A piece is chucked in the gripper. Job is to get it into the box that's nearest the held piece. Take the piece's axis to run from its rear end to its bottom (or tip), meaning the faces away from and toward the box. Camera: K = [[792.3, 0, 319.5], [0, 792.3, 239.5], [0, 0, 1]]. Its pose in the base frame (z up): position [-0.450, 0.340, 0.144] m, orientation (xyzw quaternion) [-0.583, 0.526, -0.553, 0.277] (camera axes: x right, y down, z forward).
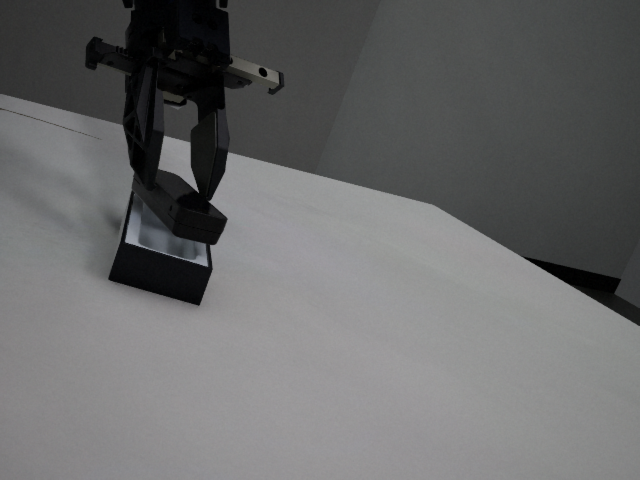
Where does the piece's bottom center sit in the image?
[170, 216]
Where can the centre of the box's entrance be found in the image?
[168, 224]
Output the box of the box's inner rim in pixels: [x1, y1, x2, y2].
[135, 196, 199, 259]
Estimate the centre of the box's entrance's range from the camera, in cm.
44.1 cm
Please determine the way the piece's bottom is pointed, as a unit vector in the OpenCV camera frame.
[-0.35, 0.92, 0.18]
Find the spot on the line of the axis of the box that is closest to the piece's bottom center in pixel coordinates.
[171, 216]
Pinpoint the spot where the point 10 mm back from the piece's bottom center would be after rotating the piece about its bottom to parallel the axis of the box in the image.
[176, 199]
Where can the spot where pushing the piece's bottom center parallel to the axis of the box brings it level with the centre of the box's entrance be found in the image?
[167, 224]
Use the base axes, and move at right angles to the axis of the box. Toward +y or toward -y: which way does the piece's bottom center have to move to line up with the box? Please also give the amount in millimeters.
0.5 mm -y
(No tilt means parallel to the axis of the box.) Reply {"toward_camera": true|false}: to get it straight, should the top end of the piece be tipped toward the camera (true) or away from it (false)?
{"toward_camera": true}
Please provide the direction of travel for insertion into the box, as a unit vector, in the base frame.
[0.00, 0.00, -1.00]
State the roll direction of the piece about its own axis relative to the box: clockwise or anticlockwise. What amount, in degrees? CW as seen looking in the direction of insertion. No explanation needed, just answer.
18 deg anticlockwise
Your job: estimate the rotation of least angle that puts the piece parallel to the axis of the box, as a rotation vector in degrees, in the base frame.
[-1, -3, 0]
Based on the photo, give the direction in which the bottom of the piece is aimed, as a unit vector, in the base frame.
[-0.06, 0.01, -1.00]
